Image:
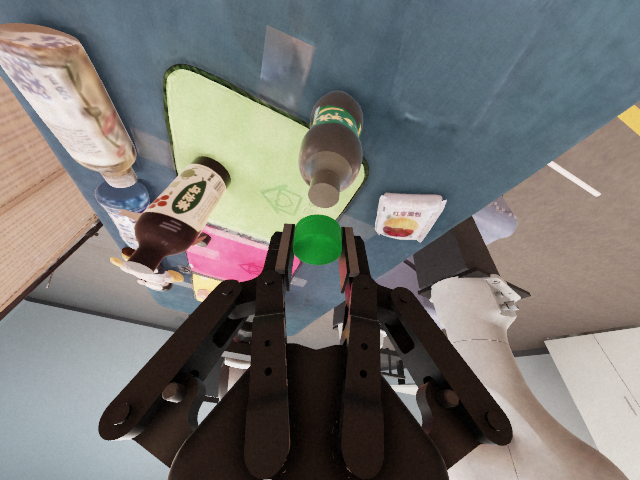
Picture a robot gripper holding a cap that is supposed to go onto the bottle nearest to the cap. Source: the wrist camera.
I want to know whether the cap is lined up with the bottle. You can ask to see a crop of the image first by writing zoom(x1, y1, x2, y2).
zoom(230, 140, 390, 300)
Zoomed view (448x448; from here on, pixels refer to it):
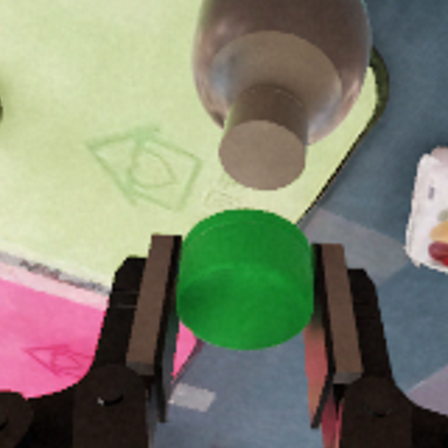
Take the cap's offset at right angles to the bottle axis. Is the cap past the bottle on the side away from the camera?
No
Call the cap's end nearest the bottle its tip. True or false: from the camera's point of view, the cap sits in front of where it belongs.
True
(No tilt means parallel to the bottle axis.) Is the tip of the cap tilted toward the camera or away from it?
away
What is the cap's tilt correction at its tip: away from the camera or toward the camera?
The tip needs 4° toward the camera.
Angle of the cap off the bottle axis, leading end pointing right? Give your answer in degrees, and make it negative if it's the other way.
-6
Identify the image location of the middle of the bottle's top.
[261, 158]
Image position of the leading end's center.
[246, 255]
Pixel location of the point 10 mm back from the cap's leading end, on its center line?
[245, 287]
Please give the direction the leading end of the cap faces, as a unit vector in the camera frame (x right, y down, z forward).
[0.01, -0.74, 0.67]
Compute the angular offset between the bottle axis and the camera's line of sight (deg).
40
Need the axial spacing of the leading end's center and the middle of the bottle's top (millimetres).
43.3
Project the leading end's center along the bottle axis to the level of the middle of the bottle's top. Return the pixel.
[266, 140]
